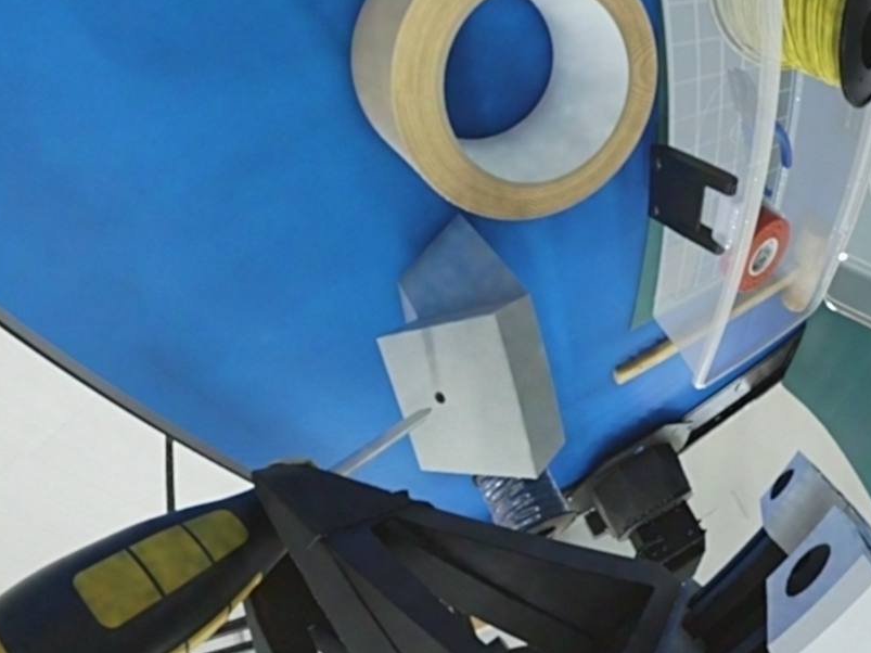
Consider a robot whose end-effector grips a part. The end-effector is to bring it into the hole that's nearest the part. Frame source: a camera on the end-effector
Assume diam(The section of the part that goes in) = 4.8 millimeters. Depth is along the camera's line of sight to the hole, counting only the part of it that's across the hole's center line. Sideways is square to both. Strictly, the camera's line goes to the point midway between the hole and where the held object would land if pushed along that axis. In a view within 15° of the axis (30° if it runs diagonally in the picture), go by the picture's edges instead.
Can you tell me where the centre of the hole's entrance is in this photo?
(439, 397)
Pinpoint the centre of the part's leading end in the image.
(430, 408)
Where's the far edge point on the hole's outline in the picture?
(435, 400)
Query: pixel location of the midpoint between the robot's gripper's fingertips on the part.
(271, 504)
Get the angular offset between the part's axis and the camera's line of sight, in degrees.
28 degrees
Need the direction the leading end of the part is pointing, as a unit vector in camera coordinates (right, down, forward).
[0.50, -0.25, 0.83]
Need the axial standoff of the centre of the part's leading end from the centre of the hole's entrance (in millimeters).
8 mm
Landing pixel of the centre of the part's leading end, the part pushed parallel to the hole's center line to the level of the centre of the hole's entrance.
(442, 400)
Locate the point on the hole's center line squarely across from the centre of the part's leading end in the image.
(427, 406)
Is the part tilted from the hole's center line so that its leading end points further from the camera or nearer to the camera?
Further
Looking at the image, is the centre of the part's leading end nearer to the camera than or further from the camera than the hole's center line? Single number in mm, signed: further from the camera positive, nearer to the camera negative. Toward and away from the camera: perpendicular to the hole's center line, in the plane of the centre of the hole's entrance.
0
